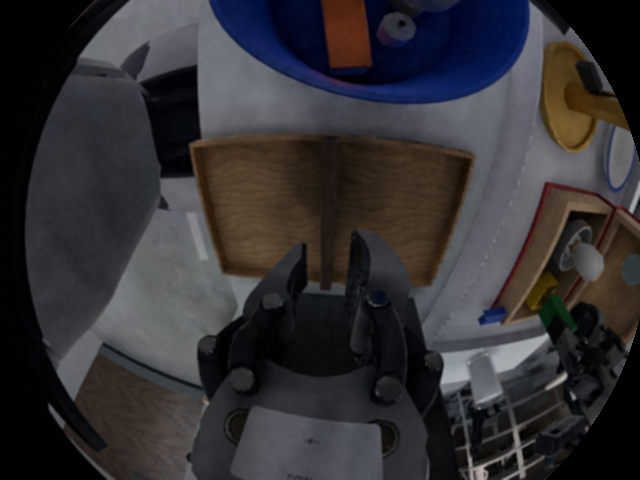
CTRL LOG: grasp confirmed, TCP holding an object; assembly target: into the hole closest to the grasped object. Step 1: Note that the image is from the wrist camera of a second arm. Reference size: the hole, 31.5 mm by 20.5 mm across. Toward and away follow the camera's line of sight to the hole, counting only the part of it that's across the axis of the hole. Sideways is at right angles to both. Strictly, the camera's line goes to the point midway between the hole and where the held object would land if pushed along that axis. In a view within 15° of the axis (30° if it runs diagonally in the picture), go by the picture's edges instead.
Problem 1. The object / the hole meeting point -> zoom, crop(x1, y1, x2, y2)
crop(480, 250, 580, 350)
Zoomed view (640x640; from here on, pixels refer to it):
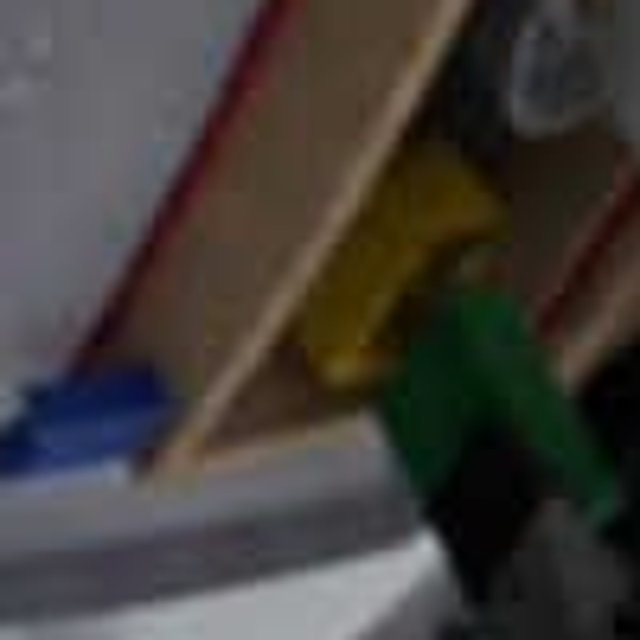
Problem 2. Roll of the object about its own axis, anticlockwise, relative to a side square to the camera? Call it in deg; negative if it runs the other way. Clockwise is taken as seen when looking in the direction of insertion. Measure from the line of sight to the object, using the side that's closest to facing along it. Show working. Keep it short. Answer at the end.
Across its leading end, its midline runs from (392, 353) to (449, 271)
Square to the camera, that would run from (378, 350) to (463, 275)
So it's rolled about 35° anticlockwise
Final answer: 35
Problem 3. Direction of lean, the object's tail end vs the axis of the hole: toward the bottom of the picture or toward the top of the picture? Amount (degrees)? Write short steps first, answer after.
Leading end at (421, 313)
20 mm back along its center line: (469, 395)
If it were straight, that would be at (471, 395)
The difference has a component of 2.0 px toward the bottom of the picture
At about 5.43 px/mm, that's 2.0 / 5.43 = 0.4 mm
Its tail end leans asin(0.4 / 20) = 1° that way, so its leading end points toward the top of the picture
Final answer: 1° down
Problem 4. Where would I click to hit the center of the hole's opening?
(417, 303)
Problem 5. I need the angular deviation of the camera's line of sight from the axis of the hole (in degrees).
69
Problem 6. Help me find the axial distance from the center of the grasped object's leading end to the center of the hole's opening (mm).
0.9
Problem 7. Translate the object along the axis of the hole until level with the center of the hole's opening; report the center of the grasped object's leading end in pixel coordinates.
(418, 310)
